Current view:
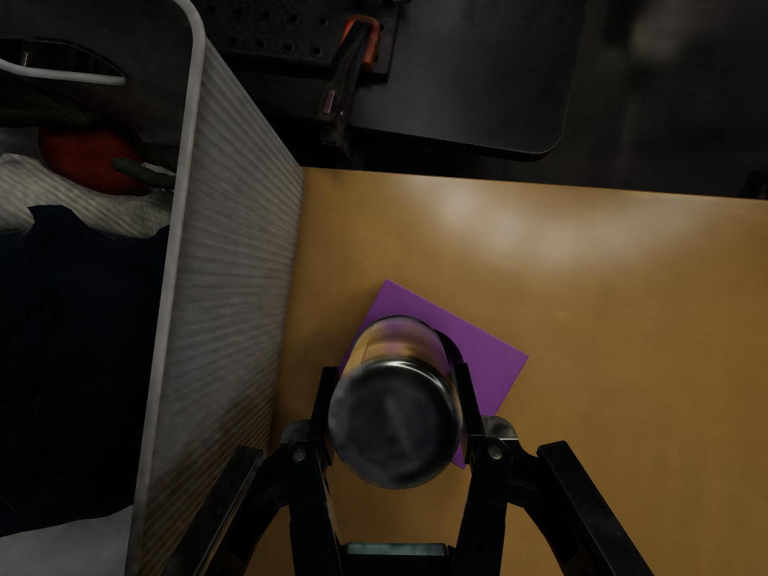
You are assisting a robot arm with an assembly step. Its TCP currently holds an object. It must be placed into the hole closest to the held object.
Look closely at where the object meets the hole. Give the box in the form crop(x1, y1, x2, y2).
crop(310, 260, 510, 460)
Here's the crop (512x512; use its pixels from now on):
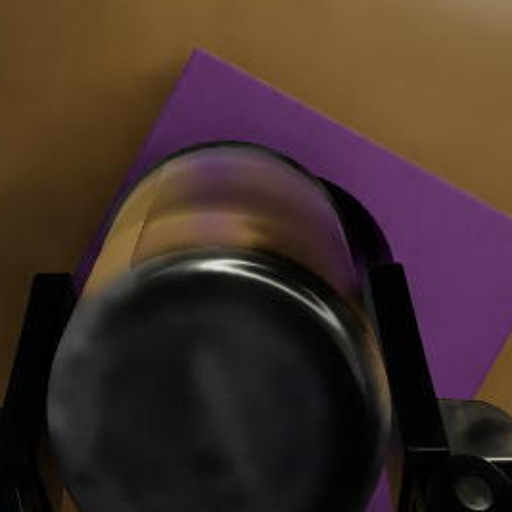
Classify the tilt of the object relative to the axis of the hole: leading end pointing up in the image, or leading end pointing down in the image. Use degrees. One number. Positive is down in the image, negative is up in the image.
1
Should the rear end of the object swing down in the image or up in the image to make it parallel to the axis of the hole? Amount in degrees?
Down, 1°
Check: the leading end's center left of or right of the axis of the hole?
Left
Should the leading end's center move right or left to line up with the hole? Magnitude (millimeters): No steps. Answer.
Right, 14 mm
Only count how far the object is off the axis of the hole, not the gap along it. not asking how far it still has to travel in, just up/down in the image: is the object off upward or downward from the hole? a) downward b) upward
b
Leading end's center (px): x=226, y=267
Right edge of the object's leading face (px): x=354, y=269
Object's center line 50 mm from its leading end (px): x=222, y=330
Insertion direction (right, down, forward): [0.08, -0.01, 1.00]
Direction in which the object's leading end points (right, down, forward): [0.06, 0.00, 1.00]
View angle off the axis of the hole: 16°
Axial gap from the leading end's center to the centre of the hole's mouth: 22 mm
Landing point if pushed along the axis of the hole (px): x=229, y=247
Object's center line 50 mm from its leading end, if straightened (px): x=217, y=332
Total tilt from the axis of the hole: 1°
